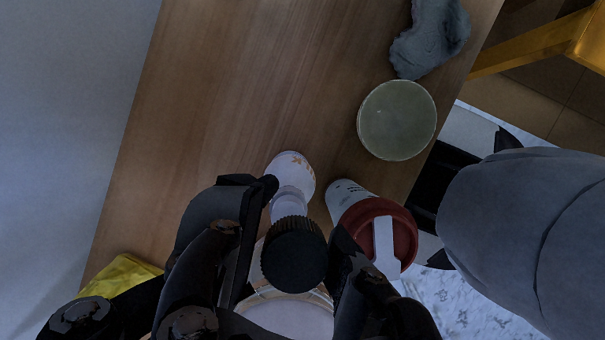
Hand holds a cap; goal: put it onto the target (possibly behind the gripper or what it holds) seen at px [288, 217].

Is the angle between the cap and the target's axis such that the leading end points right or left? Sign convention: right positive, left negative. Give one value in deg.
-0.6
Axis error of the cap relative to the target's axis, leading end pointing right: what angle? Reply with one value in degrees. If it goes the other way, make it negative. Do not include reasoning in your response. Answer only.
-0.6
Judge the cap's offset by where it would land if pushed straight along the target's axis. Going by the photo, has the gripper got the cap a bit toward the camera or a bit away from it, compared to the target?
A bit toward the camera, 6 mm.
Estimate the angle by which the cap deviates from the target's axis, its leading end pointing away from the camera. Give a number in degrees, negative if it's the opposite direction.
3.5
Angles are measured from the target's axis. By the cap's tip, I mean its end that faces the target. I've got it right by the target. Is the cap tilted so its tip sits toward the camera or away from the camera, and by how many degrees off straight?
Tip away from the camera, 3.5°
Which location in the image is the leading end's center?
(294, 243)
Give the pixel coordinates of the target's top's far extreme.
(288, 234)
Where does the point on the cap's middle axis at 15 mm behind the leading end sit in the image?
(295, 258)
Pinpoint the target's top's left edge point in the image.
(270, 218)
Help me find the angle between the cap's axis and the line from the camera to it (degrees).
24.4°
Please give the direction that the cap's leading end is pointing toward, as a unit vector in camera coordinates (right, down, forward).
[-0.06, -0.11, 0.99]
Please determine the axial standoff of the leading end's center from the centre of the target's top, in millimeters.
51 mm
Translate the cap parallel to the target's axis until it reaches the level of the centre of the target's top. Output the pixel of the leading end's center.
(293, 210)
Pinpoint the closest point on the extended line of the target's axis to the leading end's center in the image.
(286, 254)
